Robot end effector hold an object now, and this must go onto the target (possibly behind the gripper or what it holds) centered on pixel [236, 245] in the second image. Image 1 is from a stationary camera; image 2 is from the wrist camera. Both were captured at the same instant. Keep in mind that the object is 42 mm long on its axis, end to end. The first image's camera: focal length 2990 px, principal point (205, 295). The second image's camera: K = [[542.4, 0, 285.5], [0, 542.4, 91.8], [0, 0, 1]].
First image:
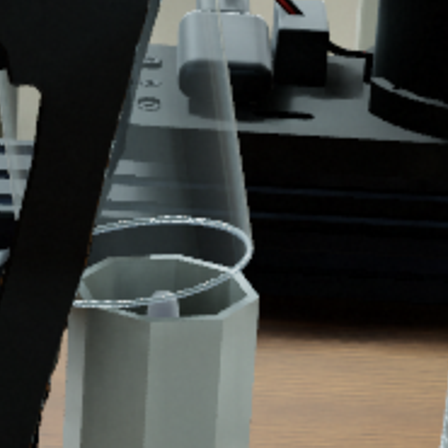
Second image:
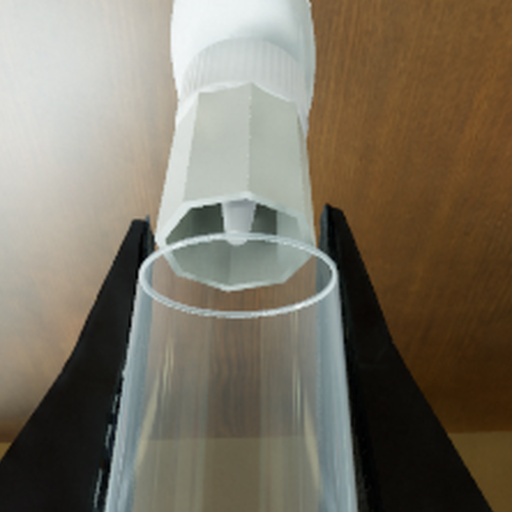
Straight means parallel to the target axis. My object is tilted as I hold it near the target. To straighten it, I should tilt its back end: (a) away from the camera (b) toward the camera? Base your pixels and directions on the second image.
b

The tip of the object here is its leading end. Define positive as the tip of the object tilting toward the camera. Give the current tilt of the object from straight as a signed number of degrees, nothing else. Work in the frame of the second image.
10.4

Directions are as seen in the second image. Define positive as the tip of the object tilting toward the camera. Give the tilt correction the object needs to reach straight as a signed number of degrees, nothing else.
-10.4

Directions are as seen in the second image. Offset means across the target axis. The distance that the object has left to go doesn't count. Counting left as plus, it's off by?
-0.6 mm

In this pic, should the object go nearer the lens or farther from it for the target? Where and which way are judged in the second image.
Nearer
